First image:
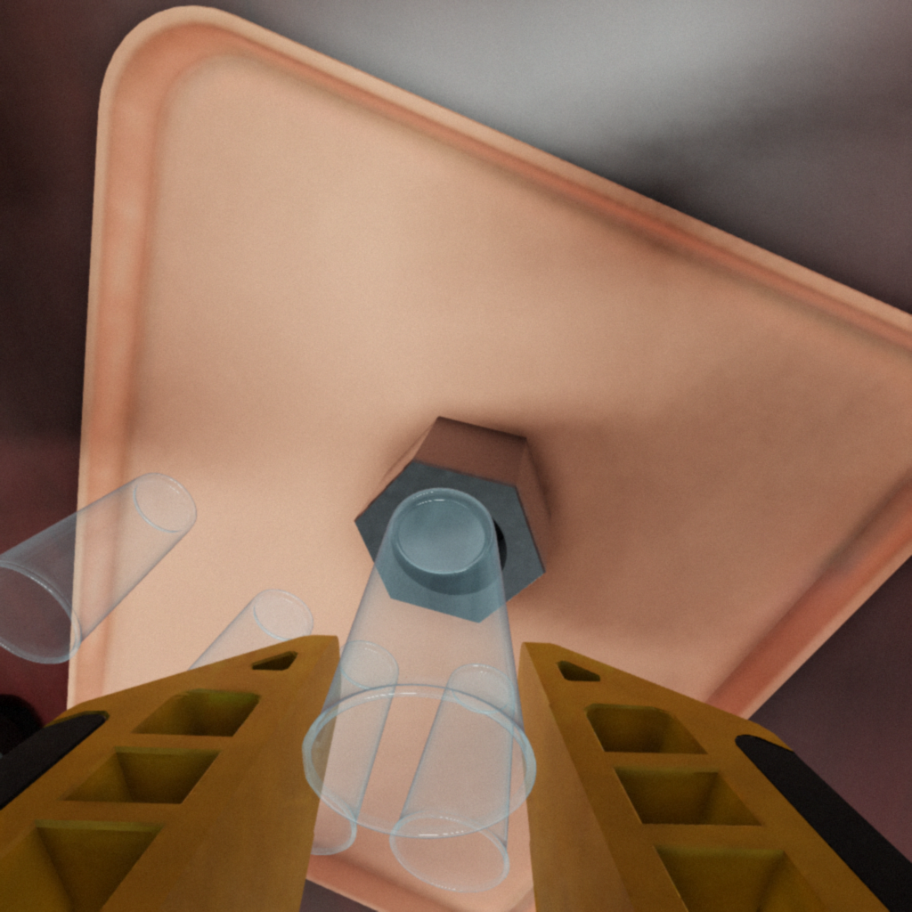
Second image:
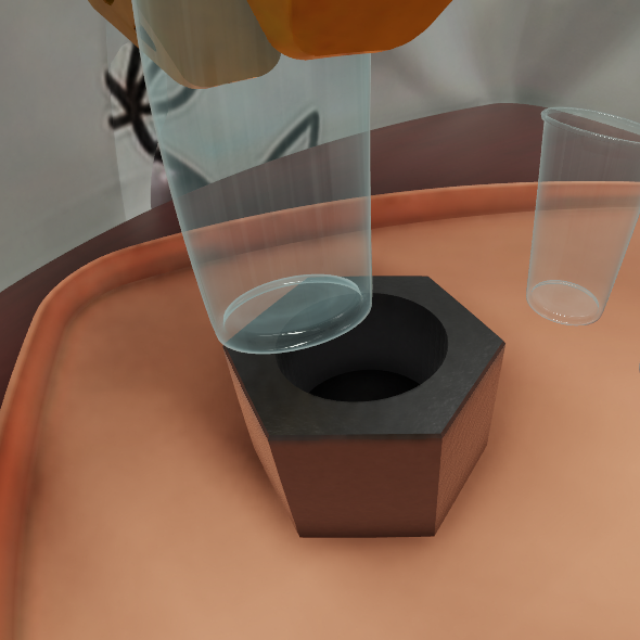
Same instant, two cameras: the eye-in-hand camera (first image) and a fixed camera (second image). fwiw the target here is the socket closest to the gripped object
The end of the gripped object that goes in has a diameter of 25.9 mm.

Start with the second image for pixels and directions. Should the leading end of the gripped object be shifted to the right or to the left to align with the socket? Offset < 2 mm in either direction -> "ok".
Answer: right

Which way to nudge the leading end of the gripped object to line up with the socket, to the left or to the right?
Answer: right

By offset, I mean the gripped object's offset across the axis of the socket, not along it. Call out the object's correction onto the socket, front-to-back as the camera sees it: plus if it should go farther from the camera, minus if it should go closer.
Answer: +4.8 mm

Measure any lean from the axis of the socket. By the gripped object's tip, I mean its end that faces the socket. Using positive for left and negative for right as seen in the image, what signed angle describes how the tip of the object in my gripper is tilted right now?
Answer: -3°

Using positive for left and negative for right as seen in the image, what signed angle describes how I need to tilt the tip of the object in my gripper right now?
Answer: 3°

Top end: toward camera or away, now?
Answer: away

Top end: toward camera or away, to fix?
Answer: toward
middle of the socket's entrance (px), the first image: (447, 547)
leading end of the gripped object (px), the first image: (441, 533)
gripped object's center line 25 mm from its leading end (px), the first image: (433, 614)
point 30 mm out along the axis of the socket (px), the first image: (415, 633)
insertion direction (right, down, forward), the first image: [0.20, -0.43, 0.88]
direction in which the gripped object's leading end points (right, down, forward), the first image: [0.04, -0.47, 0.88]
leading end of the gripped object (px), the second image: (292, 311)
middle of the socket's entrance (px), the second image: (361, 340)
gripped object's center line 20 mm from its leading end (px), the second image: (270, 176)
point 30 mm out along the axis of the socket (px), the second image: (354, 166)
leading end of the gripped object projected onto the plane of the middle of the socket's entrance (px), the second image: (301, 366)
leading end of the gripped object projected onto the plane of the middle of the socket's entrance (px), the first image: (451, 508)

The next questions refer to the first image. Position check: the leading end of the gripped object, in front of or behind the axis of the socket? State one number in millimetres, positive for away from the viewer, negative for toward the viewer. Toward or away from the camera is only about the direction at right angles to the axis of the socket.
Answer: -10.9

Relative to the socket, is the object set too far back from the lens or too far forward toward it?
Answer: Too far forward toward the lens, 10.9 mm.
